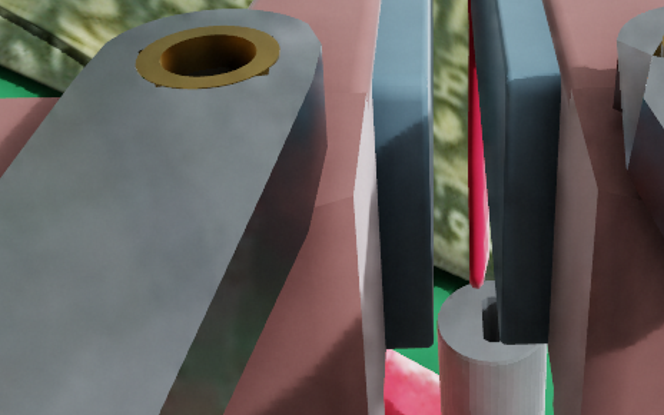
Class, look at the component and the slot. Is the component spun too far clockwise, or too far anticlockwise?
clockwise
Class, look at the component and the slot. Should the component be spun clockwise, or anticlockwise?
anticlockwise
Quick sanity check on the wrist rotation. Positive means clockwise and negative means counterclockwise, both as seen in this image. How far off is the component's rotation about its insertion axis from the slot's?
12°
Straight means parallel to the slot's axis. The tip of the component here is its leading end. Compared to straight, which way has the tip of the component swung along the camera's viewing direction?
Toward the camera
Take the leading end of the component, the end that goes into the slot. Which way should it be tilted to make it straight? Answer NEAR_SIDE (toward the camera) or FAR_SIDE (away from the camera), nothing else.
FAR_SIDE
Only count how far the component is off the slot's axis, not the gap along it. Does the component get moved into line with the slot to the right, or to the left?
right
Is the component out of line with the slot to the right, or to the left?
left
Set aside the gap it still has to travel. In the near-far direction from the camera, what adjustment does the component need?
Move it nearer the camera.
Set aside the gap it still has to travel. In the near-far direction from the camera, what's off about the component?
It's too far from the camera.
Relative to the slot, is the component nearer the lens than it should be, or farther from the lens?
Farther
